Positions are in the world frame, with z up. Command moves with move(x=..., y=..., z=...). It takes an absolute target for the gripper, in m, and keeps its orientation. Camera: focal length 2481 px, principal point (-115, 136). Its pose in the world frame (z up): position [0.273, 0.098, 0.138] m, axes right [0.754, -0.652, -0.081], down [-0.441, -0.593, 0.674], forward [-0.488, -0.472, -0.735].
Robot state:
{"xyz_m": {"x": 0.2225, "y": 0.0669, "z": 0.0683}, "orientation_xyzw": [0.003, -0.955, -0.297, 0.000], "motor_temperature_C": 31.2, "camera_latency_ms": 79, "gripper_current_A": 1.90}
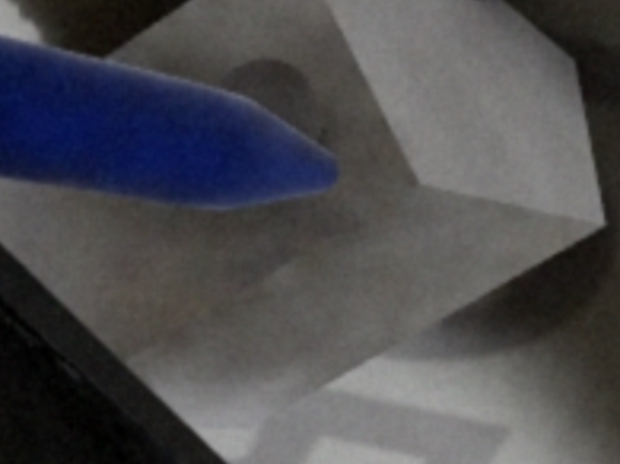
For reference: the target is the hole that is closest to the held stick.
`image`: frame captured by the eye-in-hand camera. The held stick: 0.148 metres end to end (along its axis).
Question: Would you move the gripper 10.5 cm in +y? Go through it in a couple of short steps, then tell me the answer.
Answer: Now at {"x": 0.2225, "y": 0.0669, "z": 0.0683}
Move by {"x": 0.0000, "y": 0.1050, "z": 0.0000}
x: 0.2225 + 0.0000 = 0.2225
y: 0.0669 + 0.1050 = 0.1719
z: 0.0683 + 0.0000 = 0.0683
Final answer: move(x=0.2225, y=0.1719, z=0.0683)

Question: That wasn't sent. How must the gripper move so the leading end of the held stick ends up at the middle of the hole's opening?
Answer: move(x=0.2175, y=0.0661, z=0.0604)
